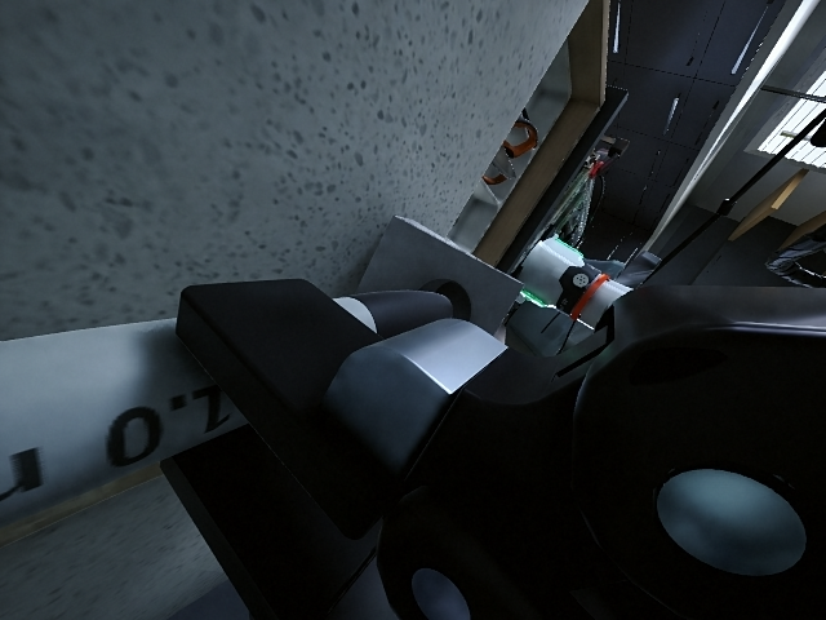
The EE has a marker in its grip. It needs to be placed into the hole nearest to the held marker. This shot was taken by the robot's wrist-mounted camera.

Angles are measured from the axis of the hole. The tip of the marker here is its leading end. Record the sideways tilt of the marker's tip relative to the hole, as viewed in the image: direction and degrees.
Right, 14°
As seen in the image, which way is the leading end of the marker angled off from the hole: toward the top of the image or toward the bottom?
top
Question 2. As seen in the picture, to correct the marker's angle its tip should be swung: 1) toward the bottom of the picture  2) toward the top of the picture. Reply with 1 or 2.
1
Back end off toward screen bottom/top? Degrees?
Toward screen bottom, 4°
